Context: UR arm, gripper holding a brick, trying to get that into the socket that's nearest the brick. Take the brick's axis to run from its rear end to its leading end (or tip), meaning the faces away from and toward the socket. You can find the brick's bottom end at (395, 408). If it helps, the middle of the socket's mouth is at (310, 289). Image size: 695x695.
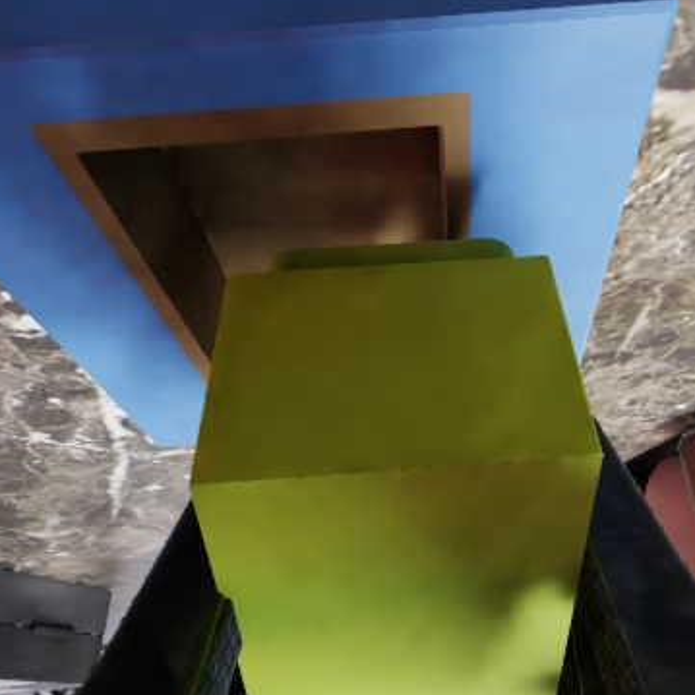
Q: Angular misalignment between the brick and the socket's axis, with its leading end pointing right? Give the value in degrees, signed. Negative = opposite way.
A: 0
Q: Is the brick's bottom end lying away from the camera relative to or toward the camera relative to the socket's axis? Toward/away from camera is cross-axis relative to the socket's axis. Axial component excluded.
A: away
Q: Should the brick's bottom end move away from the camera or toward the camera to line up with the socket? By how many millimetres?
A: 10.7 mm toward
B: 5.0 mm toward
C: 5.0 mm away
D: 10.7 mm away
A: B
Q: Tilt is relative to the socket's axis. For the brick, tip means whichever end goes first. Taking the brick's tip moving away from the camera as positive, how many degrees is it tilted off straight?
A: 15°
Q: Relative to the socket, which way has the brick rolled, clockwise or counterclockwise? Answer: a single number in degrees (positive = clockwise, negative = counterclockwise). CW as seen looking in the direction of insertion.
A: 3
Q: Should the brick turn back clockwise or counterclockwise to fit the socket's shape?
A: counterclockwise
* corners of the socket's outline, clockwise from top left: (74, 152), (443, 124), (453, 373), (228, 390)
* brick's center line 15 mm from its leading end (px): (401, 549)
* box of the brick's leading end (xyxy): [260, 233, 515, 539]
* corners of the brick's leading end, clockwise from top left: (260, 248), (515, 233), (492, 525), (305, 539)
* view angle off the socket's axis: 66°
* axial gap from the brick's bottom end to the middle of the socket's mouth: 12.8 mm
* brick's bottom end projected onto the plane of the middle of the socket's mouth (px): (391, 303)
